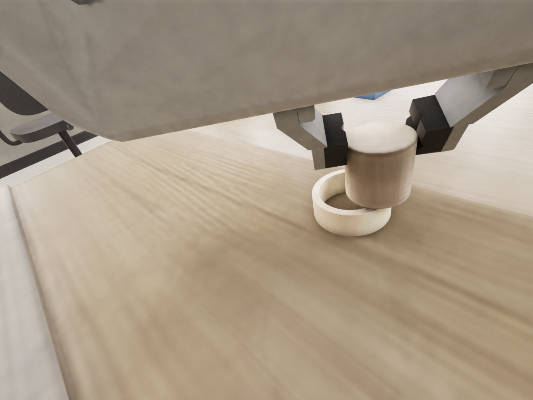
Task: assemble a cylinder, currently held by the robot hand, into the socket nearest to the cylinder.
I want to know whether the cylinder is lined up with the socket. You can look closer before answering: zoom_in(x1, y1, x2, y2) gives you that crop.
zoom_in(270, 60, 480, 270)
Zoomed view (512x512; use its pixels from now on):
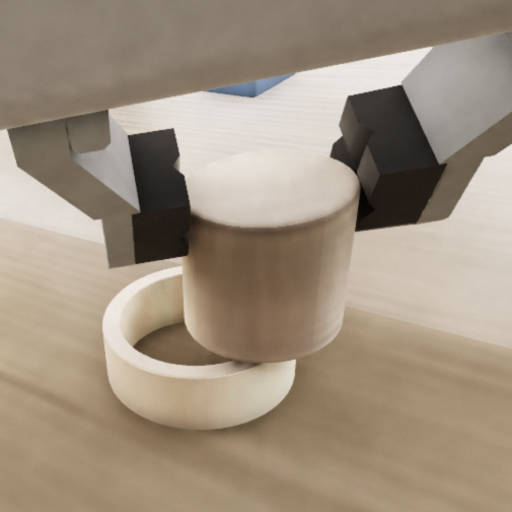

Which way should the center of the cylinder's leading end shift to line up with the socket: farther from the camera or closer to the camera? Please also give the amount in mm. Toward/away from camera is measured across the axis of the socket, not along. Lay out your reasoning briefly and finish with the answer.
Leading end at (260, 317), socket at (195, 315)
Gap along the axis ≈ 3.0 mm
Pushed straight in, it lands at (259, 328)
Its miss has a component of 13.6 px closer to the camera
Scale that way ≈ 2.9 px/mm
Offset = 13.6 / 2.9 = 4.7 mm
Final answer: 4.7 mm farther

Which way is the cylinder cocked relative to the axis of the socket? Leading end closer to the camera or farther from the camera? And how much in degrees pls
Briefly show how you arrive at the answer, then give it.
If it were straight, the cylinder would be seen about 53° from end-on
It's seen about 53° from end-on
Its top leans 53 - 53 = 0°
Final answer: 0 deg
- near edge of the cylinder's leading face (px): (262, 365)
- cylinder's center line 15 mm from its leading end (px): (262, 253)
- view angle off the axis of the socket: 53 deg
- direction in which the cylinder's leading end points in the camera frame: [0.21, 0.77, 0.60]
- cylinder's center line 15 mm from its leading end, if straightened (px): (263, 252)
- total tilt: 1 deg
